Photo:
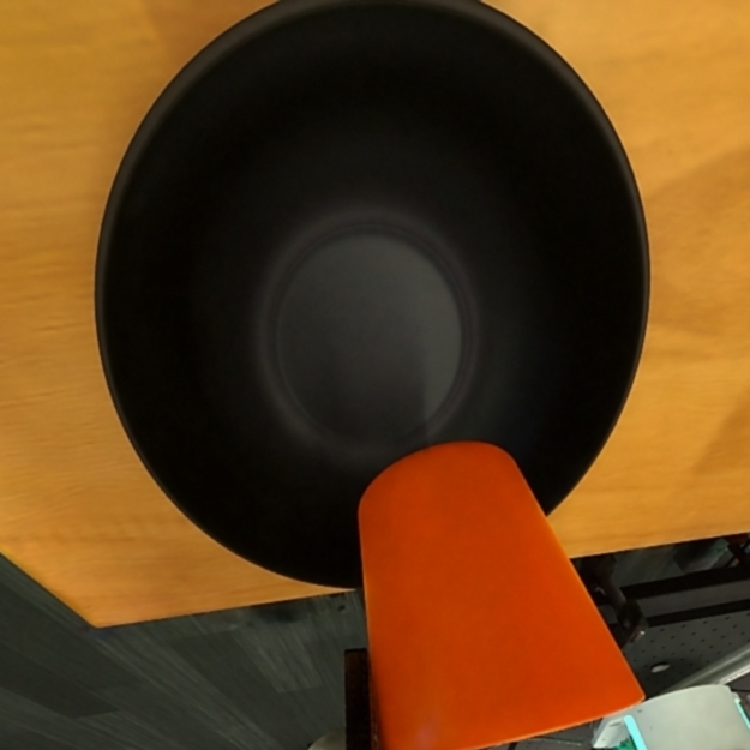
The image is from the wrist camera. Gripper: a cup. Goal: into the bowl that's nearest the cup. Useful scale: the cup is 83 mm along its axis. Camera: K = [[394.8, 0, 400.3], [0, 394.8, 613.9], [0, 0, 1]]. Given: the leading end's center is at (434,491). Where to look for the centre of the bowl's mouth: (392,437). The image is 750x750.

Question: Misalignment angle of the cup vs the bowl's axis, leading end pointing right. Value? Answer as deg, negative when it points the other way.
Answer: -0.2
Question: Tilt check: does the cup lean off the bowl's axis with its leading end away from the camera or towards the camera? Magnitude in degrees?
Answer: 20.3° towards
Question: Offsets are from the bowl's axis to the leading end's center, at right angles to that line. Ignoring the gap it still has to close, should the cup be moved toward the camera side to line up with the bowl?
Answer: Yes
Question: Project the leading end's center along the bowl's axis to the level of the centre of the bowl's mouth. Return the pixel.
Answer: (425,463)
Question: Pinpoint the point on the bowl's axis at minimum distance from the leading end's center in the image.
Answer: (399,465)
